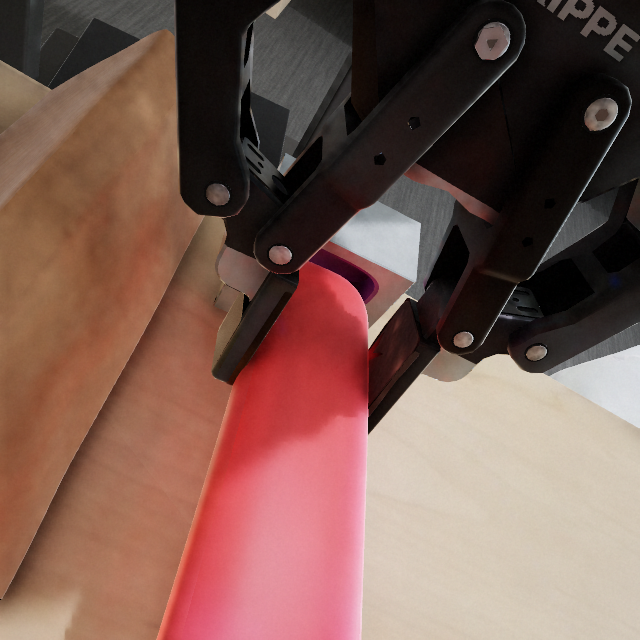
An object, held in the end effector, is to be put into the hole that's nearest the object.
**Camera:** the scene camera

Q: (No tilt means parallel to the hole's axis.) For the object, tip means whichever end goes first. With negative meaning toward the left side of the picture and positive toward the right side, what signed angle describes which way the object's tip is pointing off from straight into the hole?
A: -3.2°
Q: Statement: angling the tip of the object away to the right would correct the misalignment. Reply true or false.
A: true
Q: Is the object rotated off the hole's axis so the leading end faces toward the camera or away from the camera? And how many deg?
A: Away, 3.4°
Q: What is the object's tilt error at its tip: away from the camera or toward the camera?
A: The tip is off by 3.4° away from the camera.
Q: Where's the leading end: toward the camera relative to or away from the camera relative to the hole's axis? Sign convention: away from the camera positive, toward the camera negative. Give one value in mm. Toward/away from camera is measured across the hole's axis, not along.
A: -0.7
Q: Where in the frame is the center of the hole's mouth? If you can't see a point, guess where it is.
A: x=322, y=274
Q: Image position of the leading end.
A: x=316, y=276
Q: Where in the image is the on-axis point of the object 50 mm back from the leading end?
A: x=297, y=401
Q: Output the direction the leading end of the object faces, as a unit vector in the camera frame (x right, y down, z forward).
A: [0.10, -0.73, 0.67]
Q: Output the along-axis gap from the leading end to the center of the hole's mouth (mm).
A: 2.4 mm
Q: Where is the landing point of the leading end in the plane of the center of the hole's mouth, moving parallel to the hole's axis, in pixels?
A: x=317, y=271
